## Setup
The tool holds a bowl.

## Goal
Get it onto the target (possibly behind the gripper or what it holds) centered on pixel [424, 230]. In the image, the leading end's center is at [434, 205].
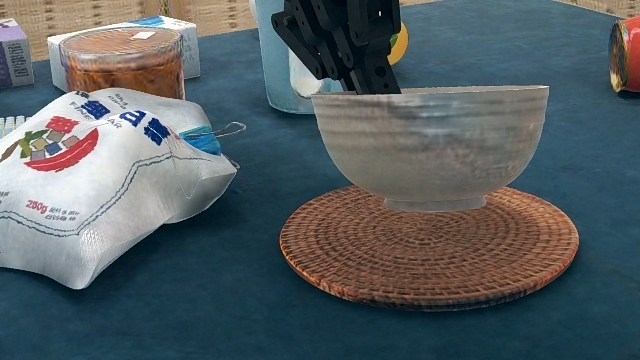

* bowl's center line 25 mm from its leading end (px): [433, 155]
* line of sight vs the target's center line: 66 degrees
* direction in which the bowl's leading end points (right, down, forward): [0.04, 0.99, 0.10]
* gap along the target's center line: 21.1 mm
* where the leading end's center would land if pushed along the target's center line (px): [434, 243]
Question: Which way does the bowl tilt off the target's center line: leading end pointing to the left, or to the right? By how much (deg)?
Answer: 1 degree right
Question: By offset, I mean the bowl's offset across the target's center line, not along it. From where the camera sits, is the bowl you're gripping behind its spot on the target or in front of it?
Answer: In front
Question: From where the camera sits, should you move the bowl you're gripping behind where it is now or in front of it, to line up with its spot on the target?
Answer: Behind
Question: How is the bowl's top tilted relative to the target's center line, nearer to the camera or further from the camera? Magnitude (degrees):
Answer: 15 degrees further
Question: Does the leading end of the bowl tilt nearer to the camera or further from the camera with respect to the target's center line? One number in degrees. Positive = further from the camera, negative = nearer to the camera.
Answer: -15
